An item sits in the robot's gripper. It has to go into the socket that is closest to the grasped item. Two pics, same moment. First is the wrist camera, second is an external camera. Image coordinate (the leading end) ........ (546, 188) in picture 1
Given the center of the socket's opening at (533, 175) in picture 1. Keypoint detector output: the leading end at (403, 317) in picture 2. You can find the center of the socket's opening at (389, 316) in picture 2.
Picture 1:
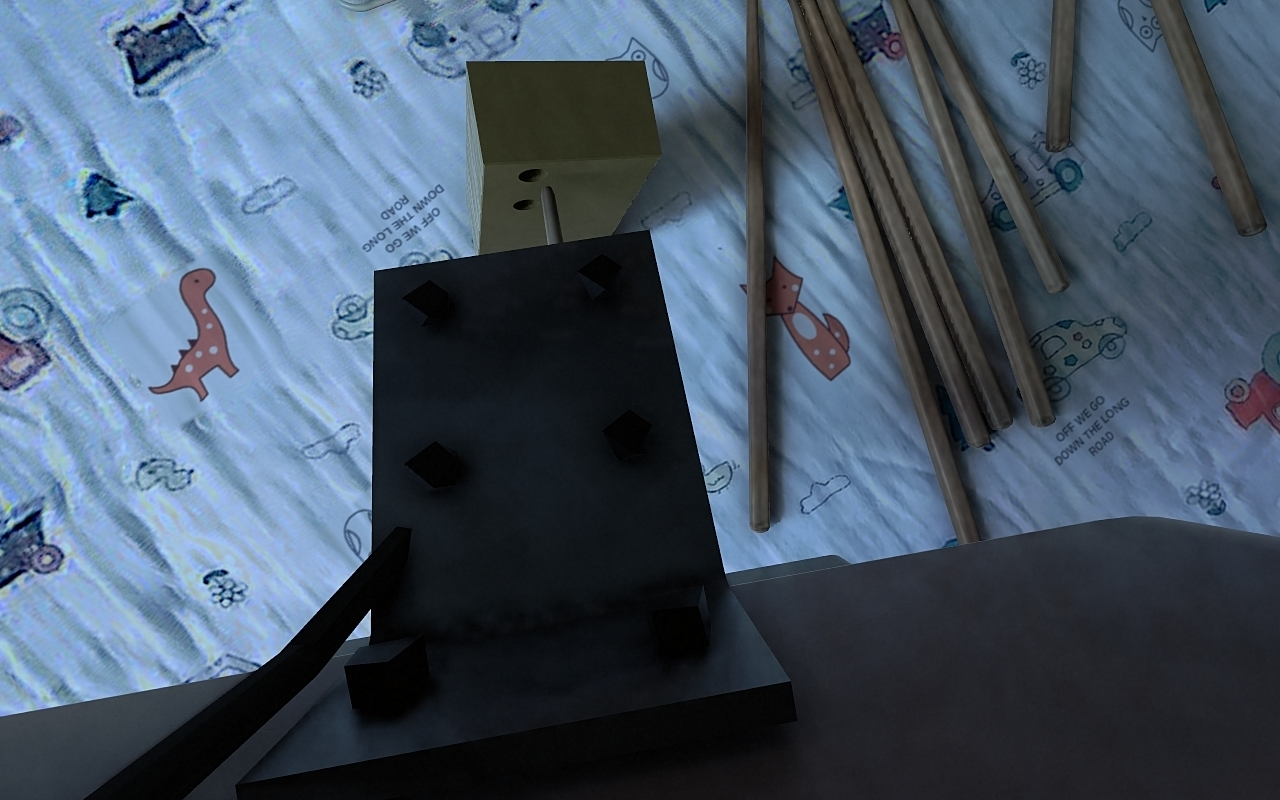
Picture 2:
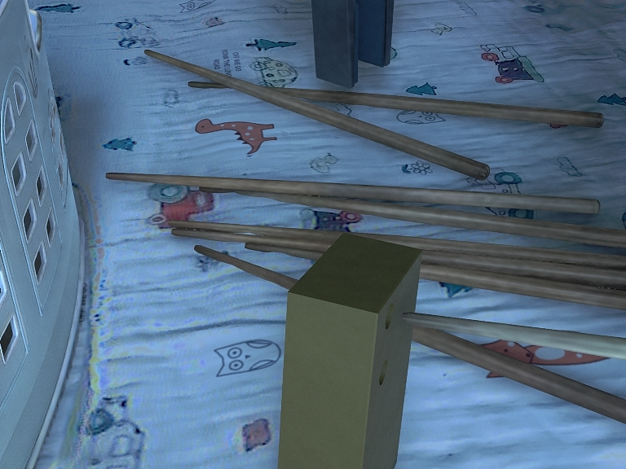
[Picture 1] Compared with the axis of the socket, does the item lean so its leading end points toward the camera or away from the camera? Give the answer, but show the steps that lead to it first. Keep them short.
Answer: Leading end at (546, 188)
10 mm back along its center line: (552, 223)
If it were straight, that would be at (553, 225)
The difference has a component of 1.7 px toward the camera
At about 1.36 px/mm, that's 1.7 / 1.36 = 1.2 mm
Its back end leans asin(1.2 / 10) = 7° that way, so its leading end points away from the camera
Answer: away
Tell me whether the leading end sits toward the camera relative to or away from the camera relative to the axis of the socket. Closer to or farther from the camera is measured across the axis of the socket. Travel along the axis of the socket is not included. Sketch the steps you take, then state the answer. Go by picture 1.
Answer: Picture 1: leading end at (546, 188), socket at (533, 175)
Picture 2: leading end at (403, 317), socket at (389, 316)
Let g be the gap along the axis, d the offset away from picture 1's camera, and s the offset to the right in picture 1
s ≈ 2.9 mm
In picture 1 it looks 3.7 mm out along the axis: 0.91 g + 0.41 d = 3.7
In picture 2 it looks -0.6 mm across the axis (down is positive): 0.76 d - 0.65 s = -0.6
Solving: g = 3.3 mm, d = 1.7 mm
Answer: away
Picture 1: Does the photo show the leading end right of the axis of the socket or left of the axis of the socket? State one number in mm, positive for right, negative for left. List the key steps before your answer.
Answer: Leading end at (546, 188), socket at (533, 175)
Gap along the axis ≈ 3.3 mm
Pushed straight in, it lands at (544, 176)
Its miss has a component of 11.2 px right
Scale that way ≈ 3.84 px/mm
Offset = 11.2 / 3.84 = 2.9 mm
Answer: 2.9
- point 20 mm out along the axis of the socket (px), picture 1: (546, 250)
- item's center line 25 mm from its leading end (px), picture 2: (488, 329)
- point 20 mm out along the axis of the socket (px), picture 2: (457, 332)
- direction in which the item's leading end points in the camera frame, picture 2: [-0.92, -0.10, 0.39]
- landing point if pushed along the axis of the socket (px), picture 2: (392, 314)
